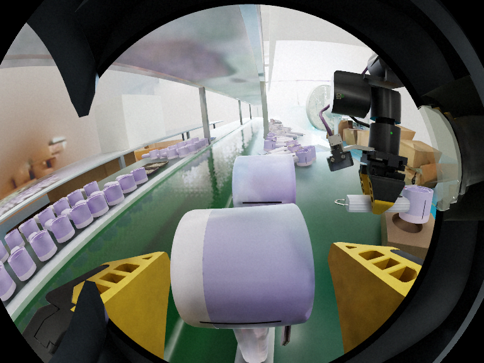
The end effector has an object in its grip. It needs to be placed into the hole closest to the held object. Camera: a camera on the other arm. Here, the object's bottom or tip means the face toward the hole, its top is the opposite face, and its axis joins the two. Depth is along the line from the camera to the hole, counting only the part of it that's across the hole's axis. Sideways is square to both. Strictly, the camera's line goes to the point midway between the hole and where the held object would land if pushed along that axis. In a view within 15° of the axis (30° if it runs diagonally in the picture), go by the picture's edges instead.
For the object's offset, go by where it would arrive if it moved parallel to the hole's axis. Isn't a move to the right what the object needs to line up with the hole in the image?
No

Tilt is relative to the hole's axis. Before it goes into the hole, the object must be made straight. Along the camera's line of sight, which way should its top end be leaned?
Toward the camera

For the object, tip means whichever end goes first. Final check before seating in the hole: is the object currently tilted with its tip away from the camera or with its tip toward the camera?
It is tilted with its tip 8° toward the camera.

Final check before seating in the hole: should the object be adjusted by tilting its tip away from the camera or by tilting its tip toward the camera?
It should be adjusted by tilting its tip 8° away from the camera.

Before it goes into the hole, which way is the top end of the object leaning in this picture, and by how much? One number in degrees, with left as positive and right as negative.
9°

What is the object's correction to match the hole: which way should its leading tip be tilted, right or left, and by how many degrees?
Left, 9 degrees

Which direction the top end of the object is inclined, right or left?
It is inclined to the left.
